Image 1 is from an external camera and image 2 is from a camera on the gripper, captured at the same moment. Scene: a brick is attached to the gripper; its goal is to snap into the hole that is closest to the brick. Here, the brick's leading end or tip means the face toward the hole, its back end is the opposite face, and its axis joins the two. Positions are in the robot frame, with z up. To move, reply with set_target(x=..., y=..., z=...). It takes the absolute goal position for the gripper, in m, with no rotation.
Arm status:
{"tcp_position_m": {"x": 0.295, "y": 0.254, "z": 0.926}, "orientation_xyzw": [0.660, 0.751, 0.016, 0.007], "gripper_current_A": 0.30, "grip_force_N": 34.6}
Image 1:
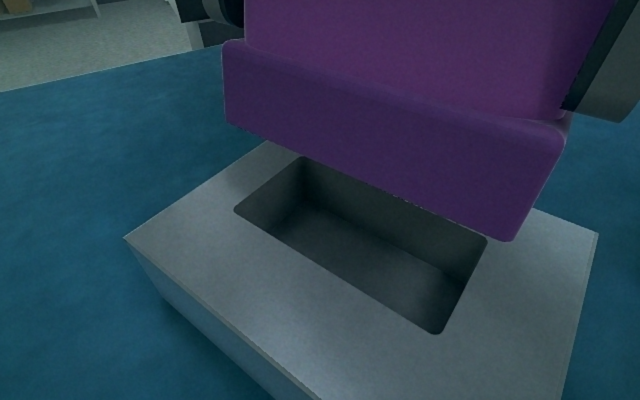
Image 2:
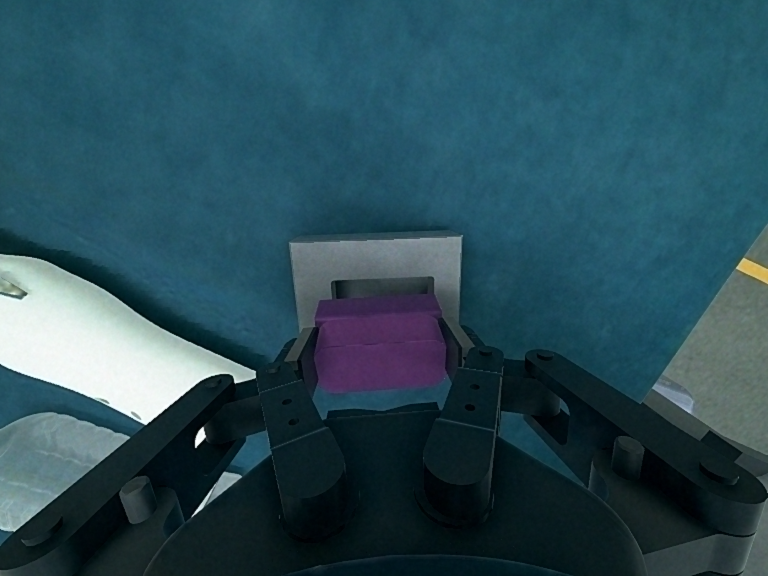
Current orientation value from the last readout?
[0.660, 0.751, 0.016, 0.007]
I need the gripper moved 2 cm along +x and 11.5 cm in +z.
set_target(x=0.315, y=0.254, z=1.041)
